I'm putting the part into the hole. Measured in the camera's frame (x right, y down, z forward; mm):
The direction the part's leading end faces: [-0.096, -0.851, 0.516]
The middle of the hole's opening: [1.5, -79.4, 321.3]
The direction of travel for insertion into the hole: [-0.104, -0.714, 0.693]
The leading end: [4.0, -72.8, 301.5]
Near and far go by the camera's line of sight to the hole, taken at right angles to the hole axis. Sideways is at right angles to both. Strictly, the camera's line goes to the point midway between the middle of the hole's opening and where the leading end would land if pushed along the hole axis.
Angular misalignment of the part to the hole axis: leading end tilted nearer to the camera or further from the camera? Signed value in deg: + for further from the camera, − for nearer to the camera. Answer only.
-13

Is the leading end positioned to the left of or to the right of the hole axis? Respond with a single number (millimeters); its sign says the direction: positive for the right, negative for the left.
2.3

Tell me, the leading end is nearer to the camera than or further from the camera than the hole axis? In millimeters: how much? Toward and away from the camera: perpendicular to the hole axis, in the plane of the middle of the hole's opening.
9.4 mm nearer

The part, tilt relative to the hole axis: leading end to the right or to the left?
Right
